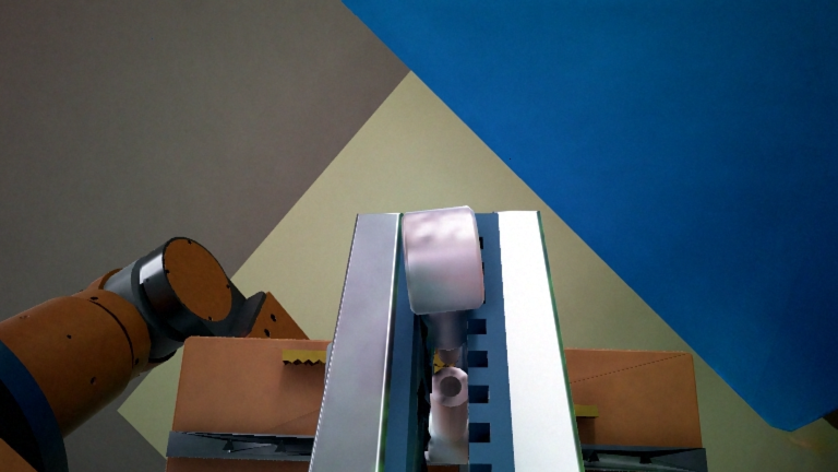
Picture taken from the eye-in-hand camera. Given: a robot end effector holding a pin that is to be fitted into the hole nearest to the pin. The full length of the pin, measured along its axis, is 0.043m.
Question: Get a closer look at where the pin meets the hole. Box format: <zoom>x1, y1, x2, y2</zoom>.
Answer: <zoom>370, 230, 560, 420</zoom>
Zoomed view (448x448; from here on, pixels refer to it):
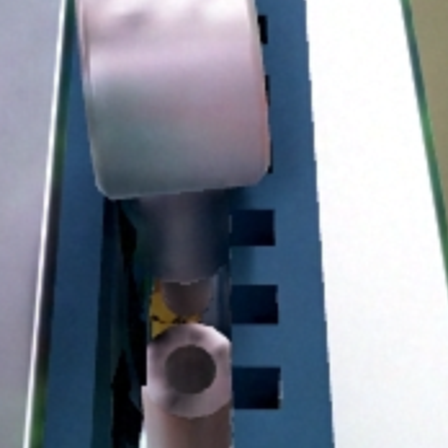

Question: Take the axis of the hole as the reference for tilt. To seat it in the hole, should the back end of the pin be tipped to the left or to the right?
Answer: right

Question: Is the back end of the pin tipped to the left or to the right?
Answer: left

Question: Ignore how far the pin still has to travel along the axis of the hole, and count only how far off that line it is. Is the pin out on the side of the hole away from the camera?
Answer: Yes

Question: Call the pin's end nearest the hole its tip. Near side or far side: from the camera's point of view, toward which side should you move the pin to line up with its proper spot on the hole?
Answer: Near side

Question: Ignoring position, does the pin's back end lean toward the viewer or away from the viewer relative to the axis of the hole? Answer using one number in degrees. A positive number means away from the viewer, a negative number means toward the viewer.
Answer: -8.2

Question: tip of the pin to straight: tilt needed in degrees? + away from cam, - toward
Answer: -8.2°

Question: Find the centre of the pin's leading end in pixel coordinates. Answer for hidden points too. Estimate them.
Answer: [186, 294]

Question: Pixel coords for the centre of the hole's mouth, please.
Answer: [189, 370]

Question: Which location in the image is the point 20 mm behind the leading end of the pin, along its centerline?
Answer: [179, 198]

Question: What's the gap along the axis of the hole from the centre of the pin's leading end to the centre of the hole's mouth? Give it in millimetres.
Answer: 3.0 mm

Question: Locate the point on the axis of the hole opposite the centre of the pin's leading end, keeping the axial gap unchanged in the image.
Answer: [192, 354]

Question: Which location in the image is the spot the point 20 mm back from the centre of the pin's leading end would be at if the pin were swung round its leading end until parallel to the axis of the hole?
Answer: [206, 151]

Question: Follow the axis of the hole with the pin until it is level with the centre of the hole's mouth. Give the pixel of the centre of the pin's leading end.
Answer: [184, 311]

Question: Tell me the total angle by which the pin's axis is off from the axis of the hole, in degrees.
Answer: 8.7
